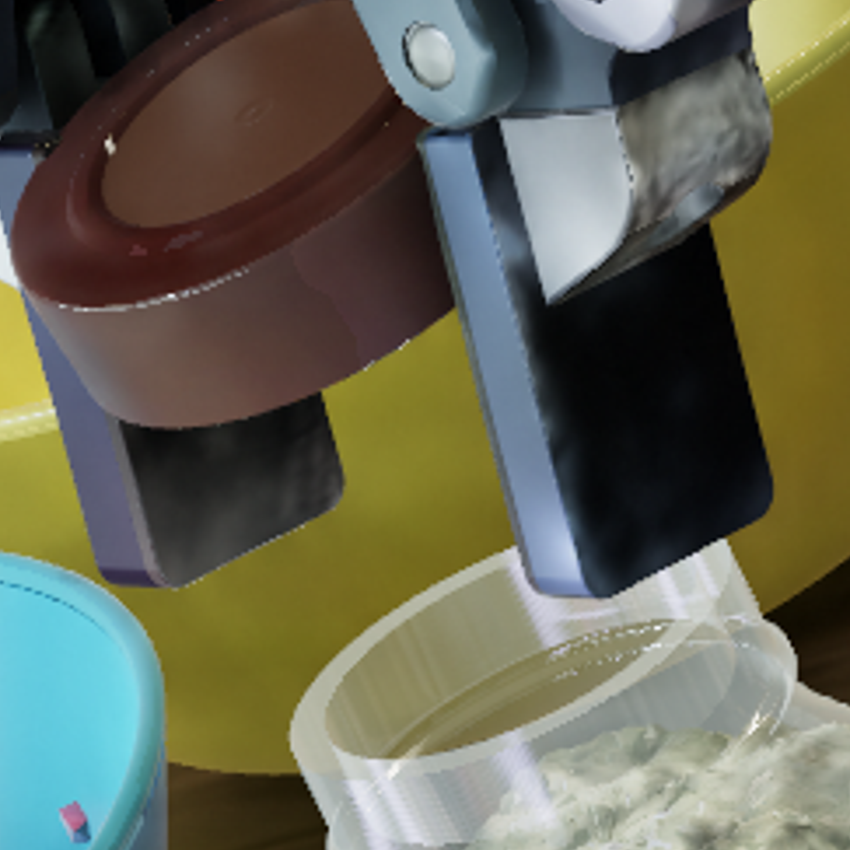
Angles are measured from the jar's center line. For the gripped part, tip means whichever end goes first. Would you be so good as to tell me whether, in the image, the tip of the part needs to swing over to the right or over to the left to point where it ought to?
It needs to swing 7° over to the left.
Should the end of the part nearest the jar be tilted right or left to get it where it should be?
left
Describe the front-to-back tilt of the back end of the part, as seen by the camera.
Leaning toward the camera
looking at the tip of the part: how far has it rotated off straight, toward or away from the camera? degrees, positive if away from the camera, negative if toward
+7°
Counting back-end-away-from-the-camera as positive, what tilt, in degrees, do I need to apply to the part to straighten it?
7 degrees
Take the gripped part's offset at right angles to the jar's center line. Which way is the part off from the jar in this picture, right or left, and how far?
Right, 1.6 mm
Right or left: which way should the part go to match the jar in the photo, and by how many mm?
Left, 1.6 mm
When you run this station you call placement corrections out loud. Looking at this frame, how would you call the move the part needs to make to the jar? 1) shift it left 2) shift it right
1
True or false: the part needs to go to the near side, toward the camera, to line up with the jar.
True
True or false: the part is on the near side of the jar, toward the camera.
False
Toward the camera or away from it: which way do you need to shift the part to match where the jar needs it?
Toward
